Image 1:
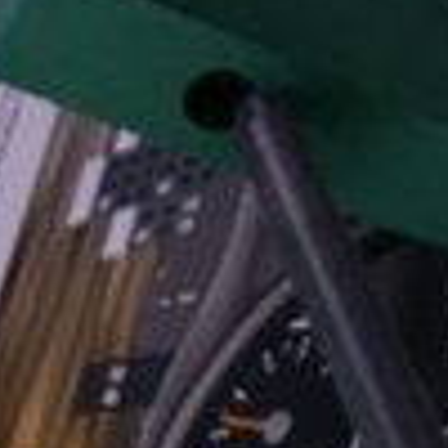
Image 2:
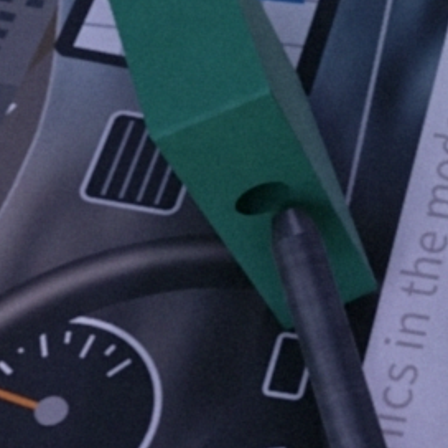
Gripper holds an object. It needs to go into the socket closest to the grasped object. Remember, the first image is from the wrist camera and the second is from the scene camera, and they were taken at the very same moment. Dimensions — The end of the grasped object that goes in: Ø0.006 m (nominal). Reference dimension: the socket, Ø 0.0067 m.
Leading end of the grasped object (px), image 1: x=255, y=108
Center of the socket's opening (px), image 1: x=220, y=101
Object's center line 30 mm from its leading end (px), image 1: x=375, y=379
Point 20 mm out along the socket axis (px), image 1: x=250, y=249
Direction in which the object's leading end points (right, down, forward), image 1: [-0.37, -0.67, 0.65]
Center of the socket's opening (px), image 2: x=263, y=198
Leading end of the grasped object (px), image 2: x=287, y=214
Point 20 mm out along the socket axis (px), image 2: x=311, y=340
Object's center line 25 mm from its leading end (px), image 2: x=348, y=411
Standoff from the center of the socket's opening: 2.1 mm
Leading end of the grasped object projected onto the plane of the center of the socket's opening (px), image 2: x=282, y=200
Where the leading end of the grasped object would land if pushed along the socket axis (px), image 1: x=251, y=94

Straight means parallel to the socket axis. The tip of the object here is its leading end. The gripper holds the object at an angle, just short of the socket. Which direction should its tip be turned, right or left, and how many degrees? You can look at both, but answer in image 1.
Right, 8 degrees

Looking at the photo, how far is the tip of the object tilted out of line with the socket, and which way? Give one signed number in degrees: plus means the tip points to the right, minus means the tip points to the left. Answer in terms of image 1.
-8°

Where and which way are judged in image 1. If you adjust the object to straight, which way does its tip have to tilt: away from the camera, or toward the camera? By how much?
Away from the camera, 11 degrees

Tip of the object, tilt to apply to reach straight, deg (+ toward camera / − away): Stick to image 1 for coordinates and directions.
-11°

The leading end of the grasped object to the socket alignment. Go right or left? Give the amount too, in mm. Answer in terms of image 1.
Left, 2.9 mm

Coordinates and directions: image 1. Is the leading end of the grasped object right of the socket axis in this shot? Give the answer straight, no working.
Yes

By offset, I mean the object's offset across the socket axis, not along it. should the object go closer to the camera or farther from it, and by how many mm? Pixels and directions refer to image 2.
closer to the camera, 2.1 mm

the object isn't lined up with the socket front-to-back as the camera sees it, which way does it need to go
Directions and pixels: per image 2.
forward, toward the camera

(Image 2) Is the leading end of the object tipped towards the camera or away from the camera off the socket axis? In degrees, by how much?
Towards, 14 degrees
